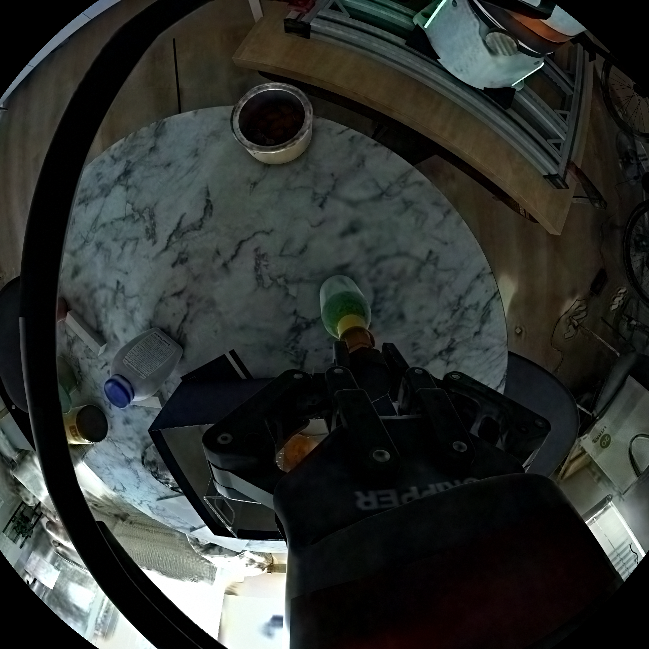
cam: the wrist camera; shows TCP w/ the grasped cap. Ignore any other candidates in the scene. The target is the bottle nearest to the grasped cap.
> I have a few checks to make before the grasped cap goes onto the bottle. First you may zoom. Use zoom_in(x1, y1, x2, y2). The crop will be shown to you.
zoom_in(310, 310, 410, 410)
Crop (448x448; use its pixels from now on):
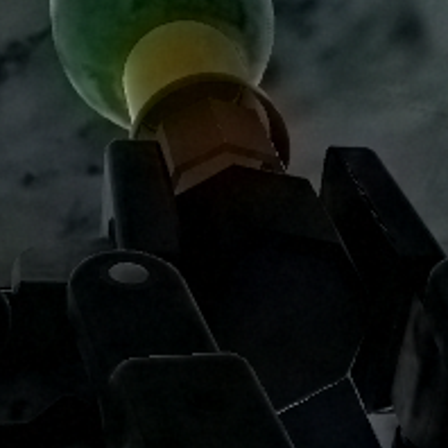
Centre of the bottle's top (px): [228, 208]
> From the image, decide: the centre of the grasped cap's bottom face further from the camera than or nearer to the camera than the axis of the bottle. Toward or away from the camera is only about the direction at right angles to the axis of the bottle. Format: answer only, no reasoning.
Nearer
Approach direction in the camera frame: [-0.04, -0.35, 0.94]
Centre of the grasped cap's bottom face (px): [241, 248]
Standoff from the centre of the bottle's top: 19.2 mm
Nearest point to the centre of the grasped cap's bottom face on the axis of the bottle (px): [250, 272]
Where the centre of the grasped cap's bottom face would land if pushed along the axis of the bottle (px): [219, 185]
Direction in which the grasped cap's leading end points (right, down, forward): [-0.04, -0.34, 0.94]
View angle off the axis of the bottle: 29 degrees
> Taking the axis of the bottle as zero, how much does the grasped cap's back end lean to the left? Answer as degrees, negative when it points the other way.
0
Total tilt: 1 degree
